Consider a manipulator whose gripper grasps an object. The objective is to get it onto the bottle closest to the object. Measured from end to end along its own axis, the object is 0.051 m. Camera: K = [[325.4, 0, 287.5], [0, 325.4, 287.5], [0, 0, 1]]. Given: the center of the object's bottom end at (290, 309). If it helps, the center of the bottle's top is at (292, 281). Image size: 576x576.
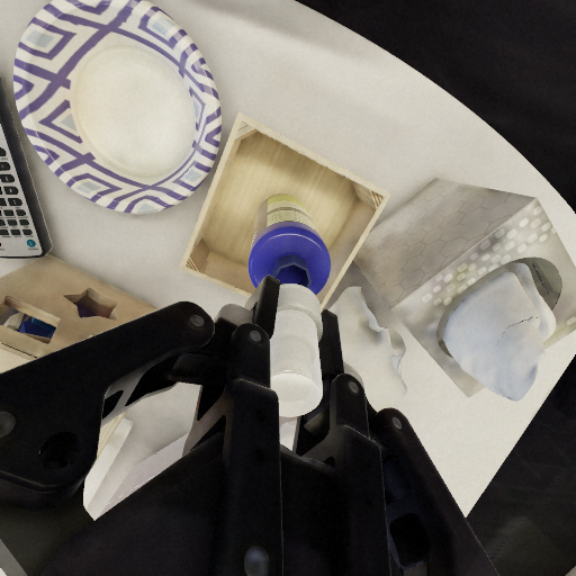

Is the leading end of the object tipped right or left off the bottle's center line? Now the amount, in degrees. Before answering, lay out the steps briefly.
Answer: Leading end at (290, 309)
50 mm back along its center line: (289, 392)
If it were straight, that would be at (299, 383)
The difference has a component of 11.6 px left
At about 3.11 px/mm, that's 11.6 / 3.11 = 3.7 mm
Its back end leans asin(3.7 / 50) = 4° that way, so its leading end points right
Answer: 4° right

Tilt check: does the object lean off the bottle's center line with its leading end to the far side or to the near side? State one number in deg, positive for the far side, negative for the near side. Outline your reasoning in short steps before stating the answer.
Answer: If it were straight, the object would be seen about 28° from end-on
It's seen about 33° from end-on
Its back end leans 33 - 28 = 5° to the far side, so its leading end points to the near side
Answer: -5
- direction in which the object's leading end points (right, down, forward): [0.01, -0.48, 0.88]
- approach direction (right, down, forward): [-0.05, -0.41, 0.91]
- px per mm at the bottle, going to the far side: 1.7
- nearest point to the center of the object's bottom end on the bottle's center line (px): (296, 309)
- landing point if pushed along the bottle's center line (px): (286, 281)
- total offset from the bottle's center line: 3.1 mm
